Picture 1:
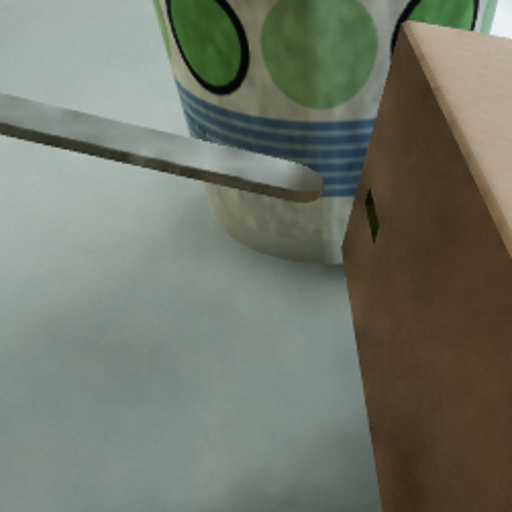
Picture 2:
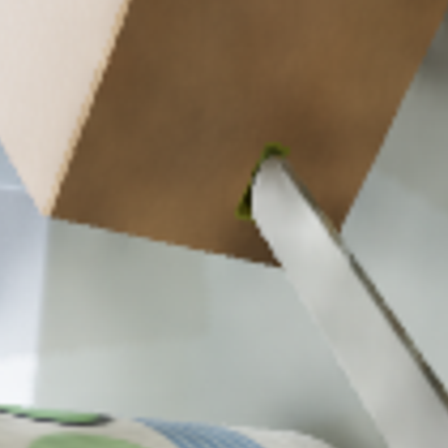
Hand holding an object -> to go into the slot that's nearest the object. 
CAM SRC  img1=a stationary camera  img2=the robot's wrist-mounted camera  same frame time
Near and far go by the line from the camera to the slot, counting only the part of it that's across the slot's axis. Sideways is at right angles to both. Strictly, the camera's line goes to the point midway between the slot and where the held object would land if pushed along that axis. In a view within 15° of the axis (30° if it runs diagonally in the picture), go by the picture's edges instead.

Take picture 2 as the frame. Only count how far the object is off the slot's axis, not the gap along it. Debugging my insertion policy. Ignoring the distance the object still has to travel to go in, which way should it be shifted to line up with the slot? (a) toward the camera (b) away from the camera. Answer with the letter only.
b
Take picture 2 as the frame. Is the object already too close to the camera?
Yes
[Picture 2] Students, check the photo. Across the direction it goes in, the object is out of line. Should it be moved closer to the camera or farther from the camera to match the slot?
Farther
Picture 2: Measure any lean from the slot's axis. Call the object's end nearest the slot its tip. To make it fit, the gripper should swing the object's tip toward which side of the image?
Left
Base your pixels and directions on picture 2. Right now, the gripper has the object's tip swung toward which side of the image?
Right
